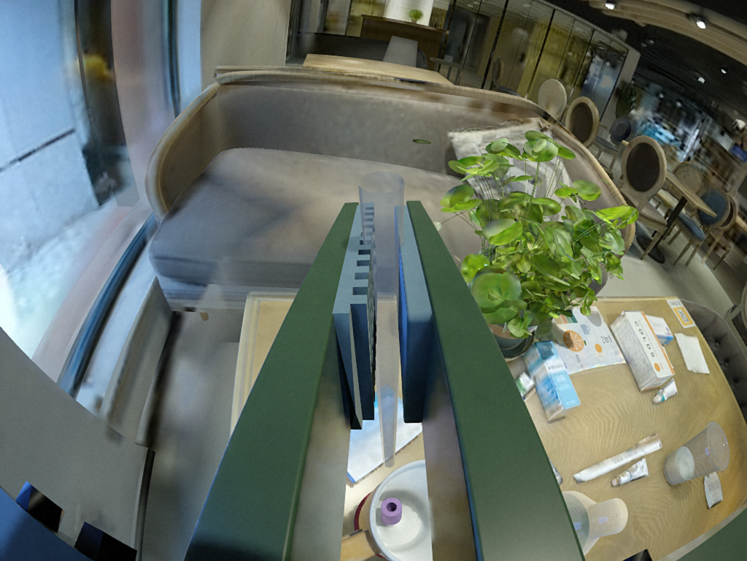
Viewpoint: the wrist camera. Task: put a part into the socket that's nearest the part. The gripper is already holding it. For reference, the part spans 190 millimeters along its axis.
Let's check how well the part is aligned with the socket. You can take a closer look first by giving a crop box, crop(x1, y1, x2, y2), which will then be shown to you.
crop(310, 420, 410, 520)
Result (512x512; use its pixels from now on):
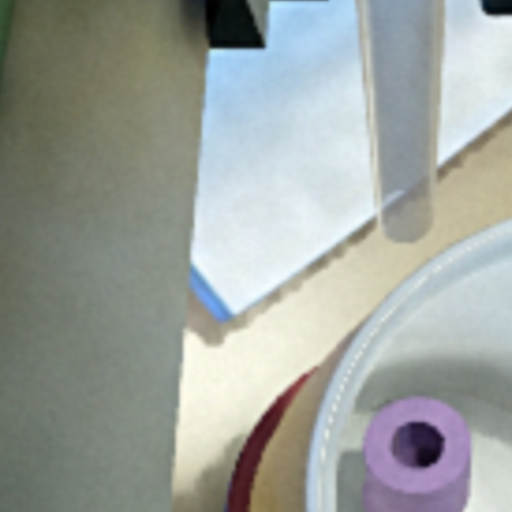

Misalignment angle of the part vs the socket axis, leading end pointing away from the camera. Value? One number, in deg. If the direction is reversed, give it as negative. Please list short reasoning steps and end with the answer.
Leading end at (405, 216)
50 mm back along its center line: (403, 115)
If it were straight, that would be at (394, 26)
The difference has a component of 84.9 px closer to the camera
At about 8.47 px/mm, that's 84.9 / 8.47 = 10.0 mm
Its tail end leans asin(10.0 / 50) = 12° that way, so its leading end points farther from the camera
Answer: 12
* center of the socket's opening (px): (417, 444)
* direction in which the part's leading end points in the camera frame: [0.05, 0.69, 0.72]
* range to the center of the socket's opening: 32.4 cm

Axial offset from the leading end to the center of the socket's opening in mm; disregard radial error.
Unclear at this size: roughly 104 to 138 mm. A closer look would help.
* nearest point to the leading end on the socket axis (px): (404, 218)
